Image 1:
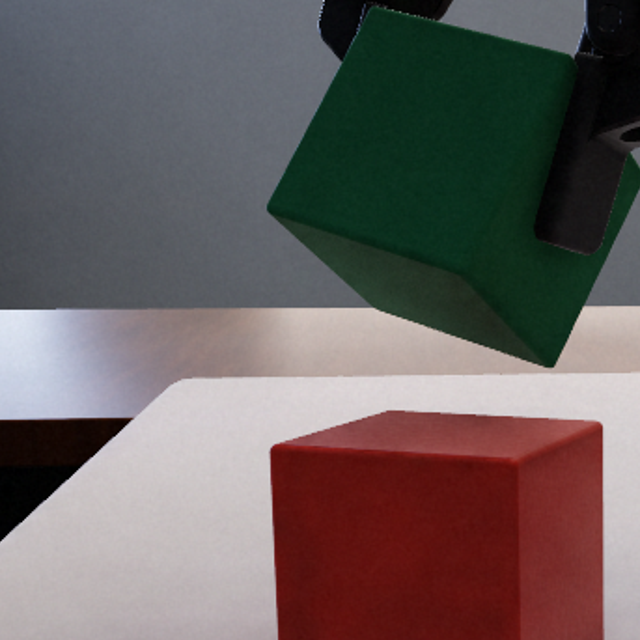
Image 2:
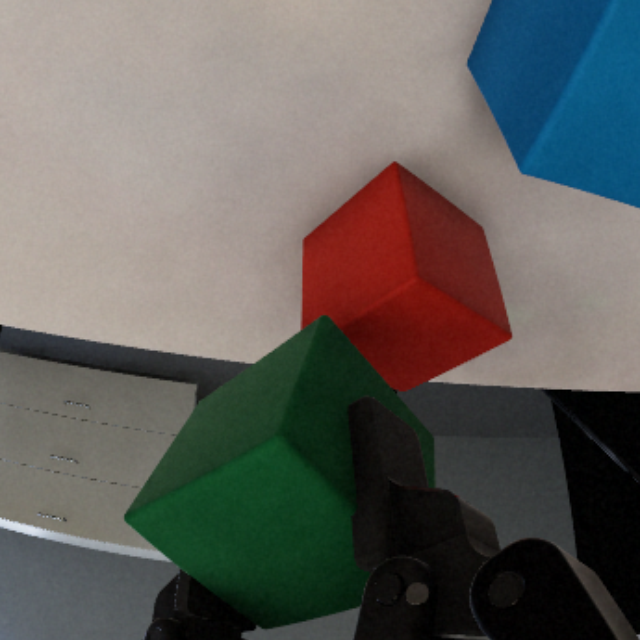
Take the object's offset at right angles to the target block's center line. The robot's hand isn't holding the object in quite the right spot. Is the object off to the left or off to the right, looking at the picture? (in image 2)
It's off to the left.

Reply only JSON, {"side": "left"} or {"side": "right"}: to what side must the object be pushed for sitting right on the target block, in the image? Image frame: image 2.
{"side": "right"}

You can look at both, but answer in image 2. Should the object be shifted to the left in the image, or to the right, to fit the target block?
It should be shifted to the right.

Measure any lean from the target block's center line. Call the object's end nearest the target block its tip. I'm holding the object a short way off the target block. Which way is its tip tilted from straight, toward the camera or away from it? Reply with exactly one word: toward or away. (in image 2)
away

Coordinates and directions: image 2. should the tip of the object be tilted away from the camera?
no

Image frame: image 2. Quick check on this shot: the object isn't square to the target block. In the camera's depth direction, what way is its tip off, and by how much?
Away from the camera, 32°

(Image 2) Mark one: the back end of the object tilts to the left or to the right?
left

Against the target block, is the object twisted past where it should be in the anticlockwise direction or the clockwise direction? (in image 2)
clockwise

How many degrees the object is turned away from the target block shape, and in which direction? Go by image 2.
7° clockwise

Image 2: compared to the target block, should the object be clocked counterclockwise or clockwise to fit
counterclockwise
